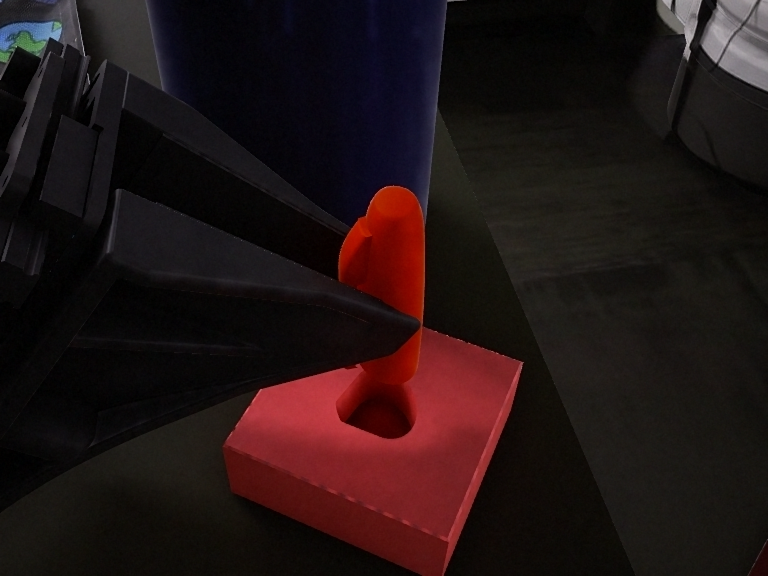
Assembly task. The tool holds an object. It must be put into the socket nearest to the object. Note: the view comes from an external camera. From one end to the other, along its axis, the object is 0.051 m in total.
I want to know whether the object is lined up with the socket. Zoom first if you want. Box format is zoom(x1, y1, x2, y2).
zoom(160, 110, 490, 440)
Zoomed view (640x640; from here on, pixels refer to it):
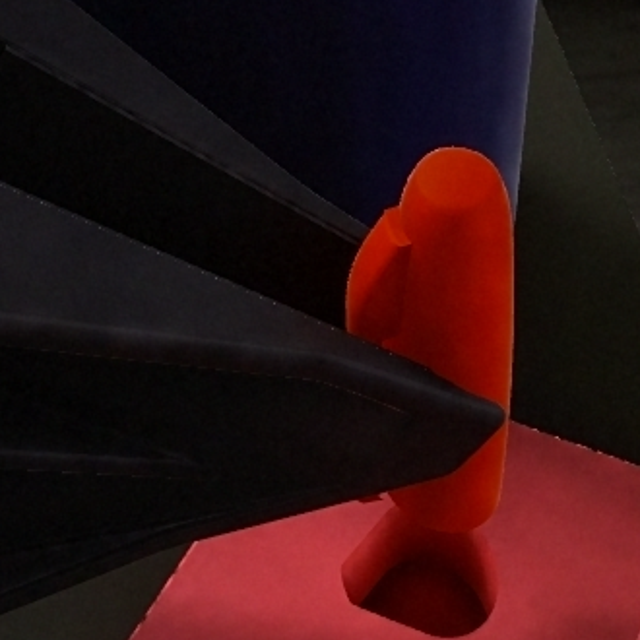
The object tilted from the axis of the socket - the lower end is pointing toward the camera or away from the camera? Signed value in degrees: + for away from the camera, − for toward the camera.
-5
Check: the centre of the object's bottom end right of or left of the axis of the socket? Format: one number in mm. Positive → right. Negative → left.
-0.1
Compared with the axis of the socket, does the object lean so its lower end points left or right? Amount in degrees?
1° left
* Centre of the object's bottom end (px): [431, 473]
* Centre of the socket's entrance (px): [427, 567]
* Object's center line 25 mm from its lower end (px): [440, 338]
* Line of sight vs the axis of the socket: 35°
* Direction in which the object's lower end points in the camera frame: [-0.05, 0.74, 0.68]
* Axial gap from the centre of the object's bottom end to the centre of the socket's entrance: 22.5 mm
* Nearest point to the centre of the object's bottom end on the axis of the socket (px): [432, 472]
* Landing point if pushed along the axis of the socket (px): [426, 567]
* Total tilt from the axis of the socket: 5°
